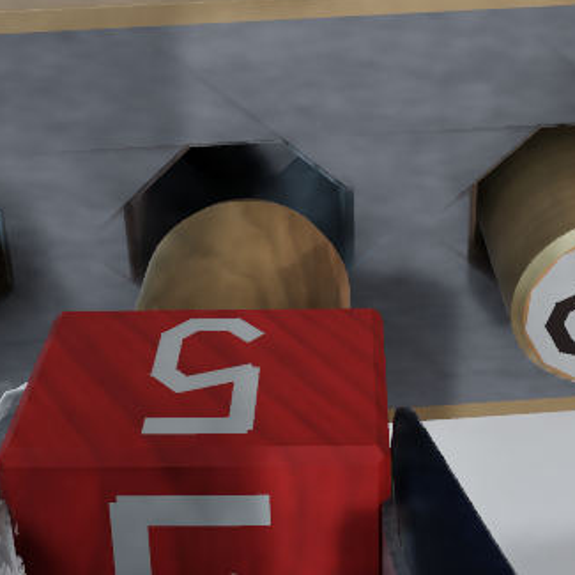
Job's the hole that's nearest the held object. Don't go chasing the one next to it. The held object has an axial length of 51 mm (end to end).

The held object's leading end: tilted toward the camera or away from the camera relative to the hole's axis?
Away
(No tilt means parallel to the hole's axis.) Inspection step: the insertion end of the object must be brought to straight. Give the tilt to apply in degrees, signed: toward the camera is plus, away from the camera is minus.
8°
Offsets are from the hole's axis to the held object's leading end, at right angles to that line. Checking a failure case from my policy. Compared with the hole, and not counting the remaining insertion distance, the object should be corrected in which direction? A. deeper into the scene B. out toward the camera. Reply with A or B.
A
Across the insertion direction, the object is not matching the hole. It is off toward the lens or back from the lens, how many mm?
Toward the lens, 2 mm.
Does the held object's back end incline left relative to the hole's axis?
Yes
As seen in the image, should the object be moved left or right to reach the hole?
Left
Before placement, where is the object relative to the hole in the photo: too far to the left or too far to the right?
It's too far to the right.
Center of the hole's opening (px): [241, 238]
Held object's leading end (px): [249, 277]
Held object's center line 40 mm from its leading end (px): [215, 515]
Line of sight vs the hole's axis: 37 degrees
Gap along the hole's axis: 11 mm
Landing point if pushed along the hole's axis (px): [248, 224]
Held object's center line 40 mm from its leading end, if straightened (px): [256, 564]
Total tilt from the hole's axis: 10 degrees
